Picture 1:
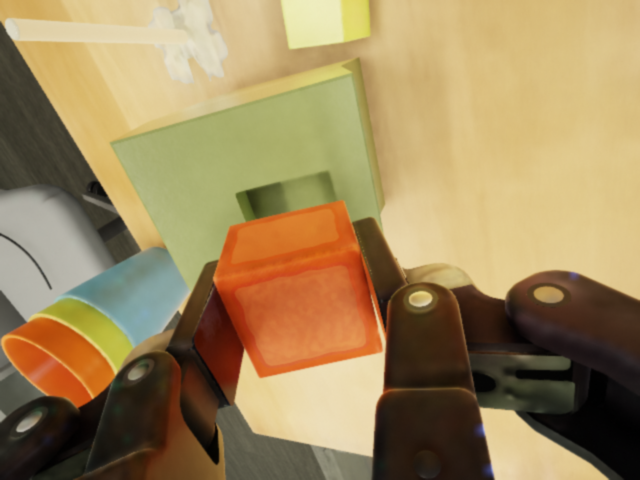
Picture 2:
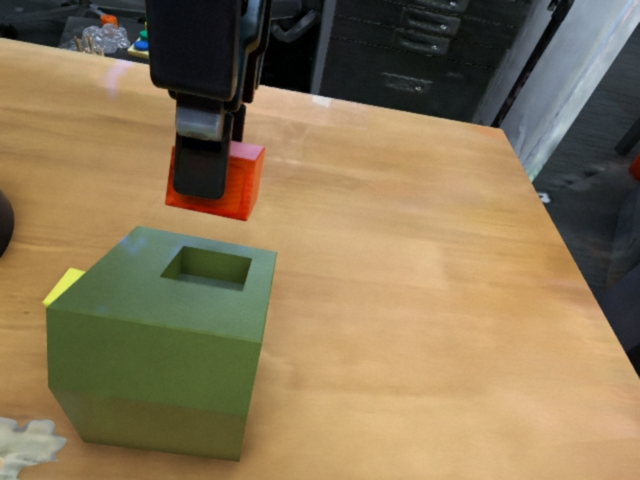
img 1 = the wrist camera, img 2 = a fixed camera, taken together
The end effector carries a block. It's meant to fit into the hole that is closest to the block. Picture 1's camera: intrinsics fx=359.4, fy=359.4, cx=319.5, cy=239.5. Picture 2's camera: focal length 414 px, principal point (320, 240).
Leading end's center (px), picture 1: (301, 261)
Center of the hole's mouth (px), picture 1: (295, 223)
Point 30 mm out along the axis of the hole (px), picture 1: (295, 262)
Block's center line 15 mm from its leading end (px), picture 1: (302, 288)
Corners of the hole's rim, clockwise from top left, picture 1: (234, 193), (329, 167), (350, 251), (266, 272)
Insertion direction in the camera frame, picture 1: [-0.06, -0.48, 0.87]
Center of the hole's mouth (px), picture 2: (210, 266)
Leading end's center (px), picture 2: (214, 202)
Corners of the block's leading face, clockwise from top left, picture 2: (164, 205), (187, 185), (257, 200), (247, 222)
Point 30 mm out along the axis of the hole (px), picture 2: (217, 213)
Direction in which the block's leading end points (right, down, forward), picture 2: [-0.22, 0.91, 0.35]
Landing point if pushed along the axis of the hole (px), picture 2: (206, 263)
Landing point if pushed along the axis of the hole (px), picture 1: (300, 217)
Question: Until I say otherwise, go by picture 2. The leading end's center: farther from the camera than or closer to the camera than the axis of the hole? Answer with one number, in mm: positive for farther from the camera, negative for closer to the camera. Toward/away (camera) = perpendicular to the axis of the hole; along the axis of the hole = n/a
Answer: 3.2
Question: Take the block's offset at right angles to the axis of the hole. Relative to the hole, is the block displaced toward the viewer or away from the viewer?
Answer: Away from the viewer
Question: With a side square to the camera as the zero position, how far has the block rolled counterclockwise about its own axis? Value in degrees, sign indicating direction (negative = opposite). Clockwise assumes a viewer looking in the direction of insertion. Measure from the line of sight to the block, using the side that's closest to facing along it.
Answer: -10
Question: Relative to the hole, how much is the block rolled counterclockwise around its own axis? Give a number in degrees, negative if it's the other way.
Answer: -1
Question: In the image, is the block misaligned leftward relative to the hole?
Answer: Yes
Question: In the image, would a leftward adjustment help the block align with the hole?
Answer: No
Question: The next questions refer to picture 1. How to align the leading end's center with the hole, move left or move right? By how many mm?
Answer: 2.2 mm left
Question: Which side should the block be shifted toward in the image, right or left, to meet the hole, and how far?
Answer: Left, 2.2 mm
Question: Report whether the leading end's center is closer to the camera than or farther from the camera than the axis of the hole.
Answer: Closer
